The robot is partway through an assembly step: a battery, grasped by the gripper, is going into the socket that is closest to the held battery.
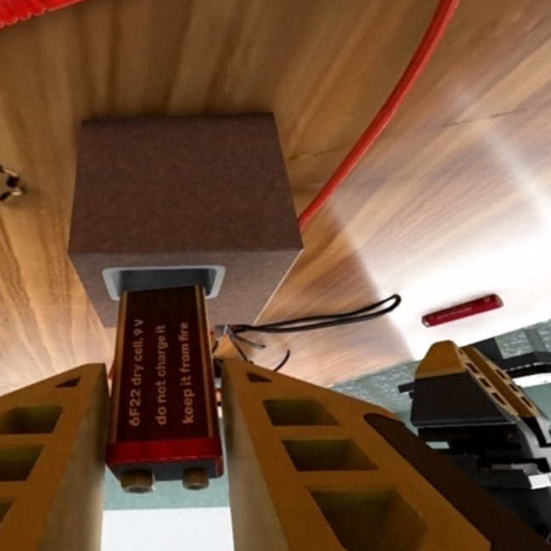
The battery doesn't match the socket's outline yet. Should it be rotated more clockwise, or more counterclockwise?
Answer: It should be rotated more clockwise.
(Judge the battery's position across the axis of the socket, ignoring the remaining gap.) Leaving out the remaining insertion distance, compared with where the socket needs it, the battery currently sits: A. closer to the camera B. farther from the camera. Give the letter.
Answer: B
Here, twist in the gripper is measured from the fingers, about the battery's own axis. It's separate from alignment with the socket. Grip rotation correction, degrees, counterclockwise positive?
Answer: -6.6°
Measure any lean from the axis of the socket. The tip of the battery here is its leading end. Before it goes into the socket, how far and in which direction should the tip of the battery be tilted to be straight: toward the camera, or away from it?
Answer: 16.8° toward the camera
